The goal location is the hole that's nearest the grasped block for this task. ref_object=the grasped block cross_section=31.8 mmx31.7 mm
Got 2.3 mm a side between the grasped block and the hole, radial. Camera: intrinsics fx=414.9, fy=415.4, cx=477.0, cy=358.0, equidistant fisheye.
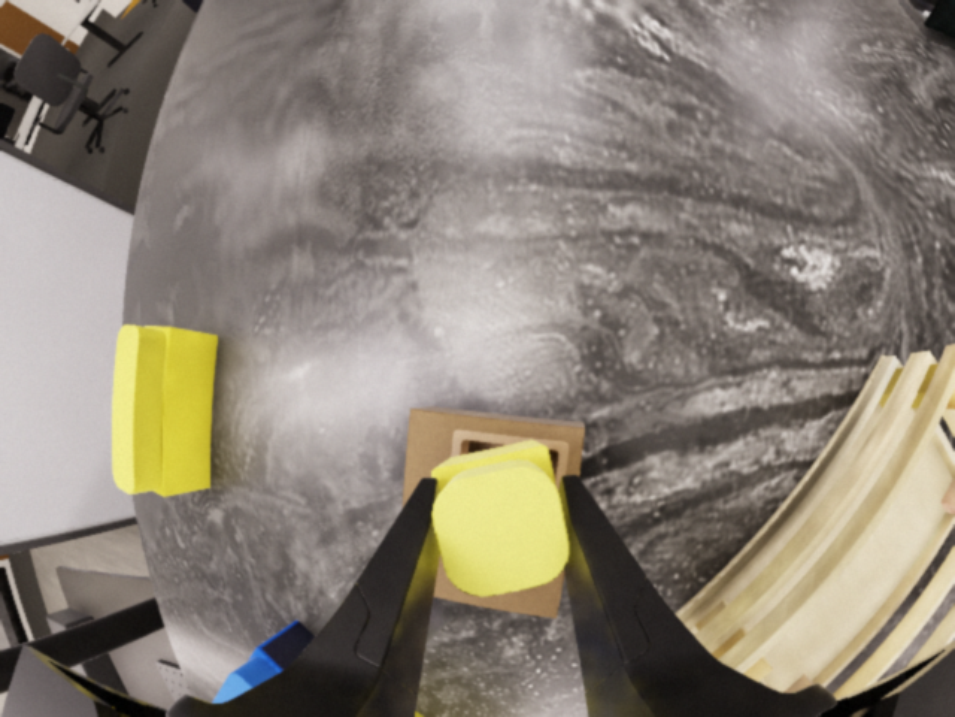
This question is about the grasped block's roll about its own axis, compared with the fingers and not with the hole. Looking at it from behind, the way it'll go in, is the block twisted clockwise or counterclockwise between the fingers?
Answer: counterclockwise
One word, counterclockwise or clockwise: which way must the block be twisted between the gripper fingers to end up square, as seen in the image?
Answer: clockwise
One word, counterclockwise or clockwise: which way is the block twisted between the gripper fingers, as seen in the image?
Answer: counterclockwise
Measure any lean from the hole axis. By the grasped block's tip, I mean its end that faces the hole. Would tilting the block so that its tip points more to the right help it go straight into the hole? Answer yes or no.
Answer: yes
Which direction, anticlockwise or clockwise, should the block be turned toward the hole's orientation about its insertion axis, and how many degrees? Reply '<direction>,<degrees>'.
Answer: clockwise,19
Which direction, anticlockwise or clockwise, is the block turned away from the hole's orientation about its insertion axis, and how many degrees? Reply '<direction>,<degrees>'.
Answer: anticlockwise,19
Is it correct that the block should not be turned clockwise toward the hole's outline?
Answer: No
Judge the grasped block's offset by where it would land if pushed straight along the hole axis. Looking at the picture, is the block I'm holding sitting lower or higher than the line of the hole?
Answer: higher
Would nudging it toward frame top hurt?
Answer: Yes
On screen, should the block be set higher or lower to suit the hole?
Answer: lower
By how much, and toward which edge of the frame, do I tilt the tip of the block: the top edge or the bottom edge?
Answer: 4° toward the top edge
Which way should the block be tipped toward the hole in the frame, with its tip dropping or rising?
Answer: rising
